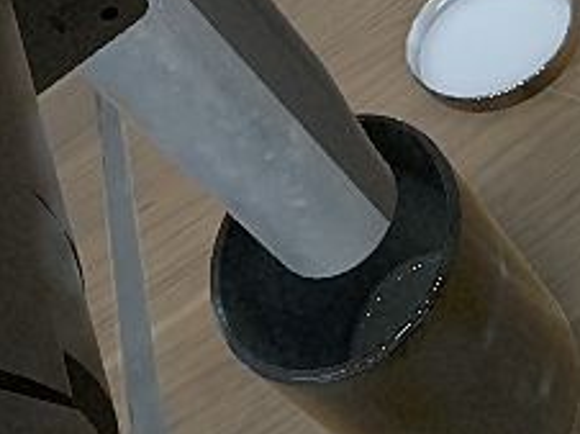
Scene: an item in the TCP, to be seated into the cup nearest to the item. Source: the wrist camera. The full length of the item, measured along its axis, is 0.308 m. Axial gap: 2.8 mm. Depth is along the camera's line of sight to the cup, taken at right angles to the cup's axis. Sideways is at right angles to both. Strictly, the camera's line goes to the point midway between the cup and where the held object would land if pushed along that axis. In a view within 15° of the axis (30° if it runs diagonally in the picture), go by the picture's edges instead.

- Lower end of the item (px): (333,210)
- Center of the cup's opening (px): (324,231)
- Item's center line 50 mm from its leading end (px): (249,120)
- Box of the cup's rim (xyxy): [215, 120, 447, 370]
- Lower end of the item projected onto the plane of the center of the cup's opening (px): (338,214)
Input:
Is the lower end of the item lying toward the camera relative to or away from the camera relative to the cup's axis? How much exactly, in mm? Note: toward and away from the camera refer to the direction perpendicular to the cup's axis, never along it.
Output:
Away, 0.4 mm
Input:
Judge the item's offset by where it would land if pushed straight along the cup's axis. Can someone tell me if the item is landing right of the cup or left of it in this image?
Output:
It's landing right of it.
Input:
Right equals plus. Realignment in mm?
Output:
-6.8 mm
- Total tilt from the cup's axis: 0°
